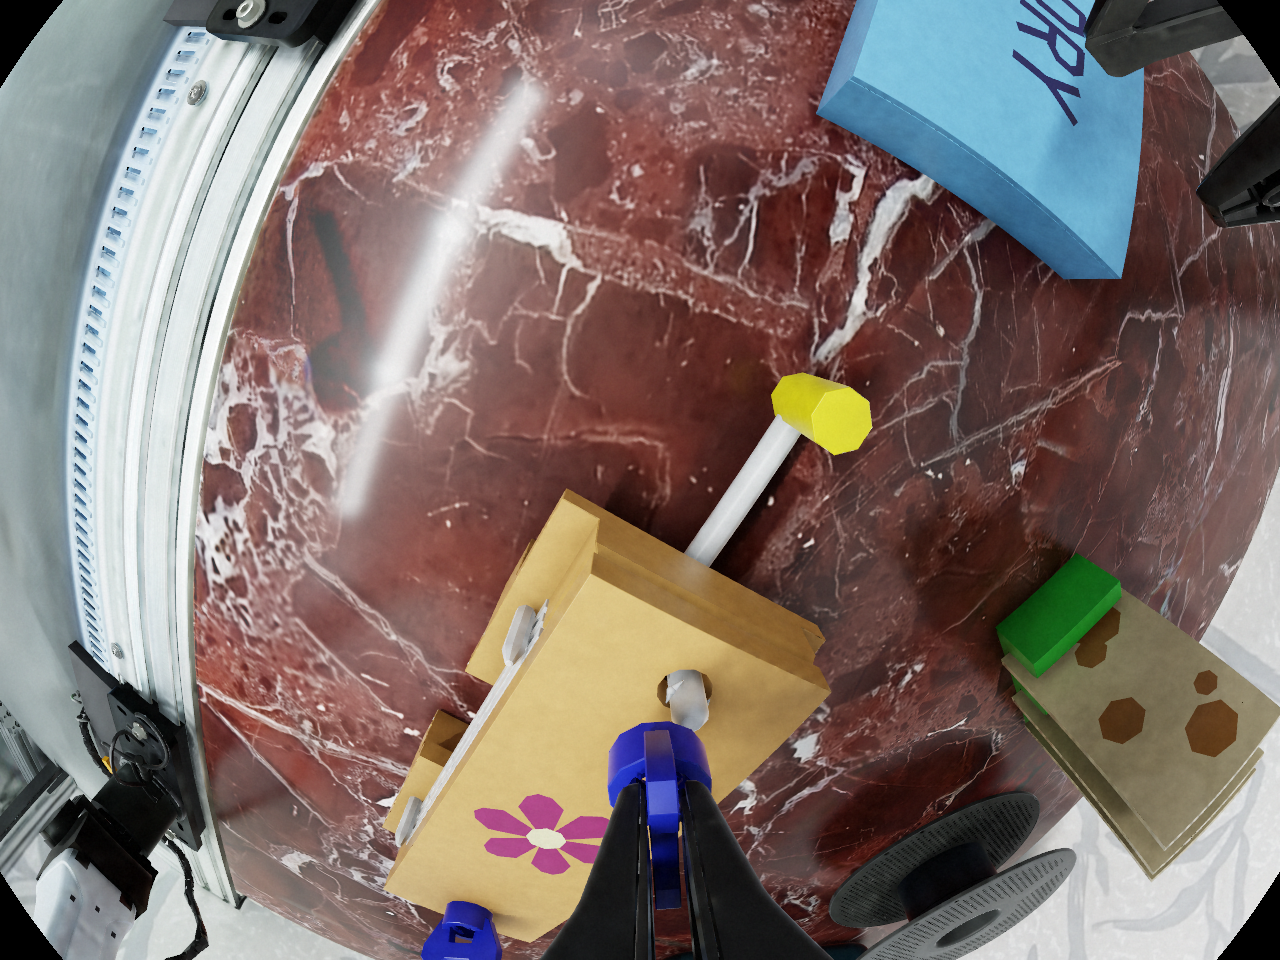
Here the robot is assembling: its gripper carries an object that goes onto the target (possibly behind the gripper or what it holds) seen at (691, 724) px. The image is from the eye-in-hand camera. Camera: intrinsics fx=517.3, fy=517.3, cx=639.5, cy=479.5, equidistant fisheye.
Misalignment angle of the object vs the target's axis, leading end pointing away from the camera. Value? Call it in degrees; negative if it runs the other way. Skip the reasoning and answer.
6

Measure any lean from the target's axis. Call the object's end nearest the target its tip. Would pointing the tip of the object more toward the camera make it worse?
No

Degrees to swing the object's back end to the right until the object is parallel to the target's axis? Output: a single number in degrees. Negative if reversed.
-1
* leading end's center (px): (657, 756)
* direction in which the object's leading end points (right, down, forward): [-0.02, -0.18, 0.98]
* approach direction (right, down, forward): [-0.02, -0.29, 0.96]
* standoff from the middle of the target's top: 10.1 mm
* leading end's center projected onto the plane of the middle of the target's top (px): (655, 726)
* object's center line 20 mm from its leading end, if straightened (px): (661, 827)
